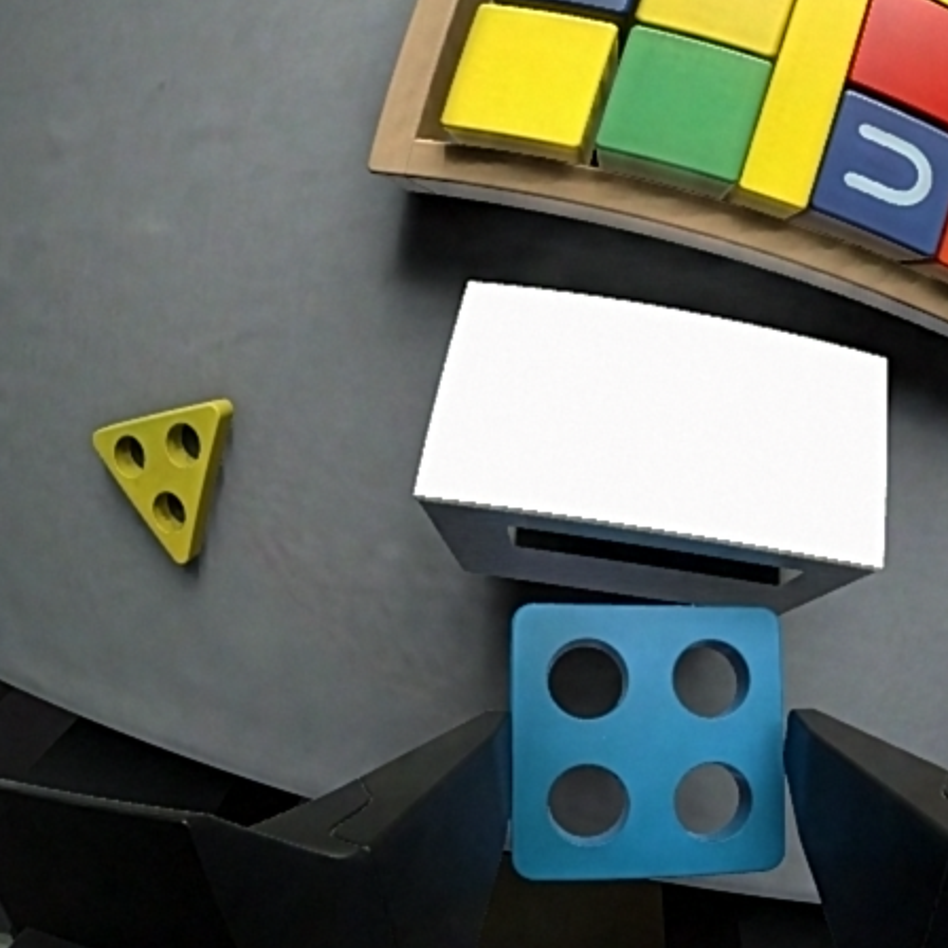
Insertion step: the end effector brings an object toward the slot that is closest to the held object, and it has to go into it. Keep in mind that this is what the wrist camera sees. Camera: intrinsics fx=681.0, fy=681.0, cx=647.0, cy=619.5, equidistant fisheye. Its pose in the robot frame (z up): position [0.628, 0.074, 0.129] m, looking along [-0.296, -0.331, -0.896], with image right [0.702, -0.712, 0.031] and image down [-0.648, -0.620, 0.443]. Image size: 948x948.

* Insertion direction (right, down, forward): [0.12, -0.98, 0.15]
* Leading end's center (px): (646, 609)

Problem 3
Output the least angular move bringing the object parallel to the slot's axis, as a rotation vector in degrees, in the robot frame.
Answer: [-2, -4, -6]

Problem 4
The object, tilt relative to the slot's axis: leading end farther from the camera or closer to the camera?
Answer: Farther
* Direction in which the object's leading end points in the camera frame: [-0.01, -0.98, 0.18]

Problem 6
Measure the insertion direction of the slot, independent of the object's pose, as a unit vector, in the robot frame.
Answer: [0.68, 0.47, -0.56]

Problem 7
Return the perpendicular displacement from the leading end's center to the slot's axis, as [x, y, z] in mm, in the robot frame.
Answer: [0.2, 0.0, 0.2]
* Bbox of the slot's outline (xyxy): [506, 525, 804, 586]

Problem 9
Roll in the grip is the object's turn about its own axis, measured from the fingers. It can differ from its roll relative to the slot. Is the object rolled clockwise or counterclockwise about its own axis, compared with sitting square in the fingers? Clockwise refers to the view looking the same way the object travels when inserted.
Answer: Clockwise

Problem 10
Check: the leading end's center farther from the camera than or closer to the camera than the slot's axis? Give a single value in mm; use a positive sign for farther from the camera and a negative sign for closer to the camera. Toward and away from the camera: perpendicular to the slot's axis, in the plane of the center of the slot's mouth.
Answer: 0.2
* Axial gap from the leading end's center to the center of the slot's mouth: 9.1 mm
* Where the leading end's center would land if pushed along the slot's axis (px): (652, 557)

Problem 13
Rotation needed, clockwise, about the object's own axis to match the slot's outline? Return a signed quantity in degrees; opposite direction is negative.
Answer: -0.1
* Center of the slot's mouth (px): (653, 557)
